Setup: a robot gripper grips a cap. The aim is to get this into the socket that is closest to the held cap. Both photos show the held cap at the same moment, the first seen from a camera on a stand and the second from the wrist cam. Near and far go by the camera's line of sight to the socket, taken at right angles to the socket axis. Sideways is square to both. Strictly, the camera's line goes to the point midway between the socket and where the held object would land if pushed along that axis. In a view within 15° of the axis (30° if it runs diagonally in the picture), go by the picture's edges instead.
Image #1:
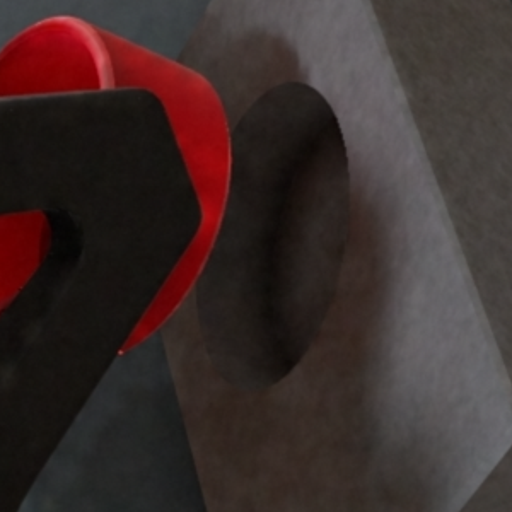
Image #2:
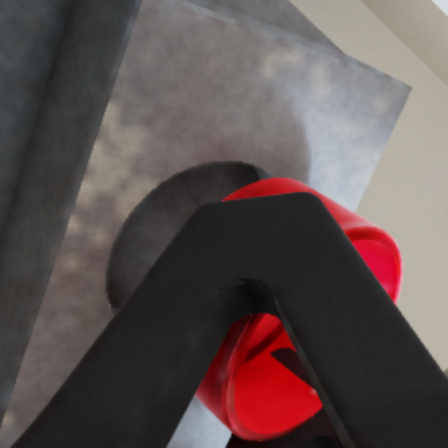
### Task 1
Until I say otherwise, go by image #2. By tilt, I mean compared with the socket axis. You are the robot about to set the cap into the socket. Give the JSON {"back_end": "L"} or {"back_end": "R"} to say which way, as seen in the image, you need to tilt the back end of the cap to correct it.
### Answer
{"back_end": "L"}
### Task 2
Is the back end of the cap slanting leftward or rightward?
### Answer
It slants rightward.
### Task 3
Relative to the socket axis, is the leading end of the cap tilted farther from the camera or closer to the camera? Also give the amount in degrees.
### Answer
closer, 10°
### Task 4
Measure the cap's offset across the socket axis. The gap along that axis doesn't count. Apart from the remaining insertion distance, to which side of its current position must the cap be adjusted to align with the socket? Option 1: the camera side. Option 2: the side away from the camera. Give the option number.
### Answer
2
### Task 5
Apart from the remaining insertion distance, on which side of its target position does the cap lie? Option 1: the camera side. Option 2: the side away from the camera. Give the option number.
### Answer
1
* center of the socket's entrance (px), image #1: (268, 236)
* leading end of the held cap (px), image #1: (139, 213)
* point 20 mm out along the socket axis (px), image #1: (89, 204)
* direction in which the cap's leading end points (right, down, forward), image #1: [0.80, 0.29, 0.53]
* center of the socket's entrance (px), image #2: (206, 259)
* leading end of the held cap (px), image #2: (239, 278)
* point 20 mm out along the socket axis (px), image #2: (277, 331)
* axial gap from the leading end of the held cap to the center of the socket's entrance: 12.4 mm
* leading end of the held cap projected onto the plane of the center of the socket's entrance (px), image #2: (196, 236)
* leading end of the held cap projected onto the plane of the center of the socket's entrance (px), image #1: (247, 233)
